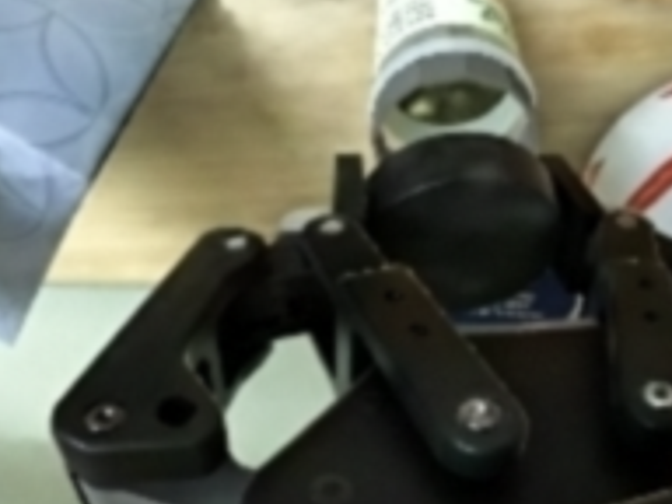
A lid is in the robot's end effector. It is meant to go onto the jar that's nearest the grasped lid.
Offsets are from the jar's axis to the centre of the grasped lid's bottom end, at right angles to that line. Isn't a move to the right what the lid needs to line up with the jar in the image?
Yes
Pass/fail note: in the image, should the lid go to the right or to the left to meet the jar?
To the right
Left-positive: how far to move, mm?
-2 mm
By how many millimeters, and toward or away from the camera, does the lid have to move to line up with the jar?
9 mm toward the camera.
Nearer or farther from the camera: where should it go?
nearer
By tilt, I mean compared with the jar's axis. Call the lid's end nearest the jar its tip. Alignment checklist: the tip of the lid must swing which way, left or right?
right
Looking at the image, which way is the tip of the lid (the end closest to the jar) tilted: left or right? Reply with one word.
left
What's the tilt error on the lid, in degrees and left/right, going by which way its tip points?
4.4° left
